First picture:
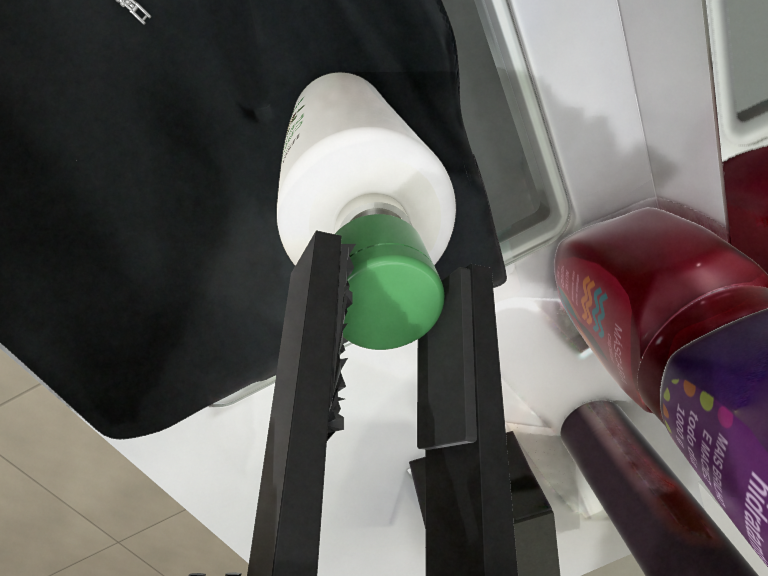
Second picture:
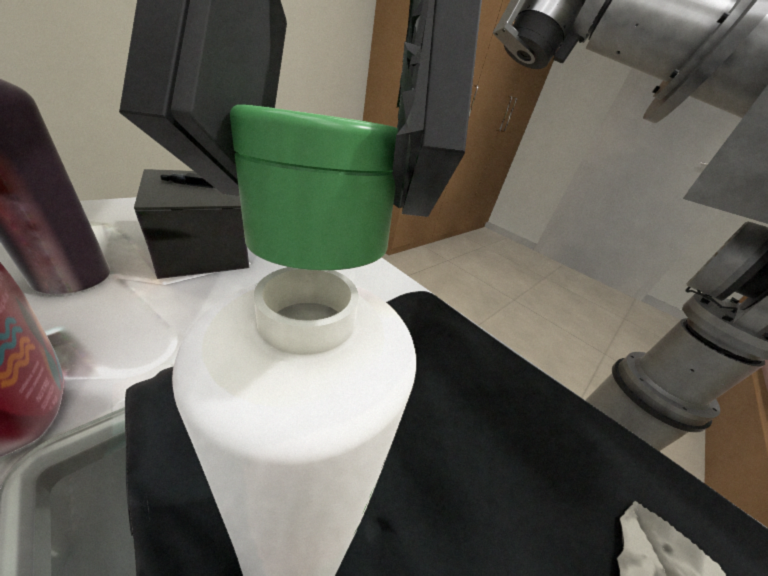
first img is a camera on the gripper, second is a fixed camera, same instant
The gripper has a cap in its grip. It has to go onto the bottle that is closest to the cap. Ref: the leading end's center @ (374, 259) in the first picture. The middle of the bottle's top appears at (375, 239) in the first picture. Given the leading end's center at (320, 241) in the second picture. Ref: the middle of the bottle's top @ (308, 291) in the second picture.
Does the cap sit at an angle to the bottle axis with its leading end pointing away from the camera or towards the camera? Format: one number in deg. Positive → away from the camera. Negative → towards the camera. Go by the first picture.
-7

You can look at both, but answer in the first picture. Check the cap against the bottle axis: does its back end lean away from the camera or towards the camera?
away
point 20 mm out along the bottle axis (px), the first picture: (384, 264)
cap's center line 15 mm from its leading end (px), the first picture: (382, 286)
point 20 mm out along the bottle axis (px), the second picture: (310, 219)
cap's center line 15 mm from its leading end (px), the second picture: (321, 174)
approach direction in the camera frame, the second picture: [-0.17, 0.81, 0.57]
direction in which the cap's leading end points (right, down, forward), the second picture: [-0.12, 0.87, 0.48]
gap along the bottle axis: 14.2 mm
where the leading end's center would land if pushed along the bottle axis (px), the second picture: (317, 289)
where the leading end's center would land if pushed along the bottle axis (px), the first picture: (369, 241)

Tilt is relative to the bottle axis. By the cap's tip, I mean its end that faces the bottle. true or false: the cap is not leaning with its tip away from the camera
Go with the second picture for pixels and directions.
true

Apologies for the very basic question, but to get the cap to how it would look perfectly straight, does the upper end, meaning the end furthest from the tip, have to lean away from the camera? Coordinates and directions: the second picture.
No

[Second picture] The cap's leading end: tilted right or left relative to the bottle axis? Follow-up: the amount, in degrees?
2° right

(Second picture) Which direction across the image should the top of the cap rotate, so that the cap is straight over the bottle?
Right
